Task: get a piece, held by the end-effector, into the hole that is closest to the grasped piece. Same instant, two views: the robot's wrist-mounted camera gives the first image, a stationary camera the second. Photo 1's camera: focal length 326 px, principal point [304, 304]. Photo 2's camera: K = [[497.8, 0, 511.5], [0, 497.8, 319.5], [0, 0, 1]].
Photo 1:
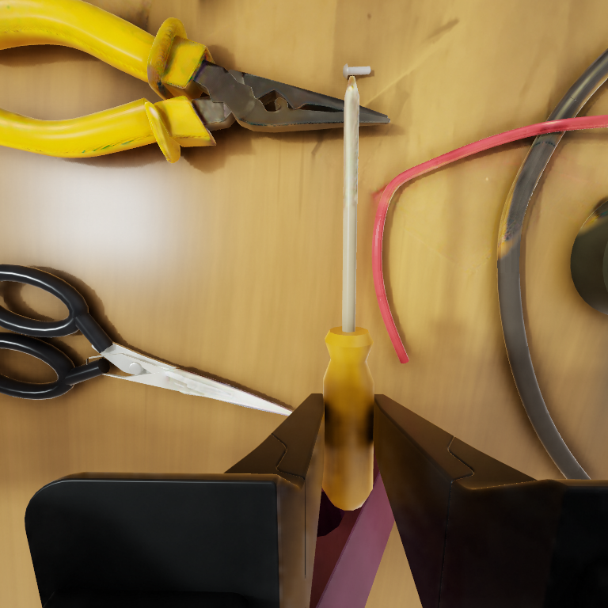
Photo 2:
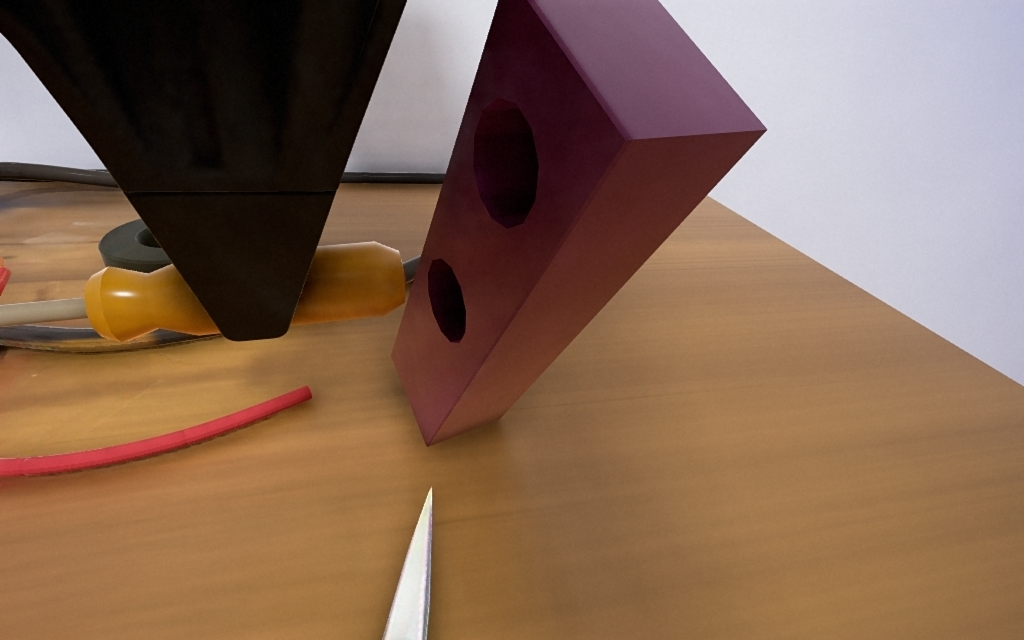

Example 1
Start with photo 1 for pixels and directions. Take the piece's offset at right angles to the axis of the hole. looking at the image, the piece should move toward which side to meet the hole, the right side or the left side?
the left side

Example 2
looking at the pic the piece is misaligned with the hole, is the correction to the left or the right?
to the left

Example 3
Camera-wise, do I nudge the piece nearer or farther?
farther

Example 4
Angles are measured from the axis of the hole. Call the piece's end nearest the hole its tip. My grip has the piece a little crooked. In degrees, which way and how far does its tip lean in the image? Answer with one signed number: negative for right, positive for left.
13.0°

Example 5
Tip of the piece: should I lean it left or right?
Right.

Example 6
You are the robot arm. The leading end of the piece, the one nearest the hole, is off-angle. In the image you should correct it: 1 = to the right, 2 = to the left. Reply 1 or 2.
1
